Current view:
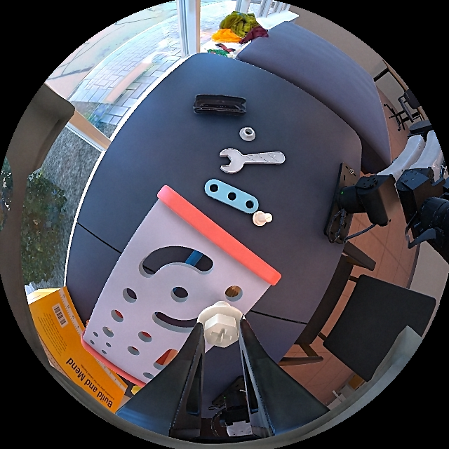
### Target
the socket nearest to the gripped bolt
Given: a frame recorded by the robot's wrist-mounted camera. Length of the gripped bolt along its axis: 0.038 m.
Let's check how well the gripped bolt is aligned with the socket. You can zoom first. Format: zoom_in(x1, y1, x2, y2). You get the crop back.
zoom_in(160, 250, 260, 350)
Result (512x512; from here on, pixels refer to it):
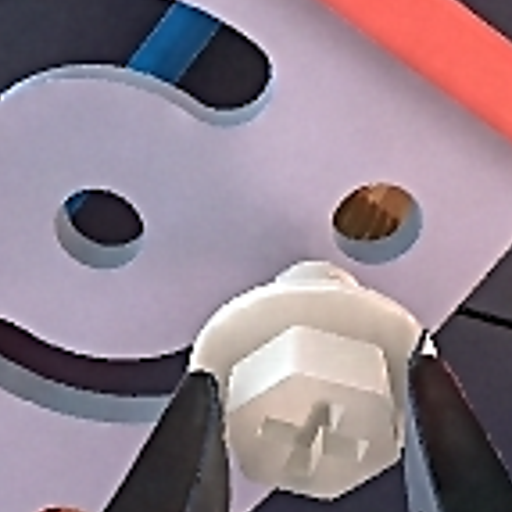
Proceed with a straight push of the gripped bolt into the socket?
No. Swing the gripped bolt's rear end 5° right, pivoting on its leading end. Move the gripped bolt 12.9 mm right and 4.7 mm closer to the camera. Then slide it straight in.
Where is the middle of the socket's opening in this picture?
[377, 225]
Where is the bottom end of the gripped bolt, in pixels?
[313, 291]
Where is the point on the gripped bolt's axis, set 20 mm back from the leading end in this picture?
[311, 360]
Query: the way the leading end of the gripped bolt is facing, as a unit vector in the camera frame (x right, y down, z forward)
[-0.01, -0.01, 1.00]
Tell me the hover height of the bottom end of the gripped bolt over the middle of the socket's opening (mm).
9.1
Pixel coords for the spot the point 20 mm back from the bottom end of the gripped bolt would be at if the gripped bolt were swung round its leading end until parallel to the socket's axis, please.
[324, 359]
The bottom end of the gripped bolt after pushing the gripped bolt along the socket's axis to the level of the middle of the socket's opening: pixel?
[309, 266]
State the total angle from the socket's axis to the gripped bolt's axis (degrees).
5
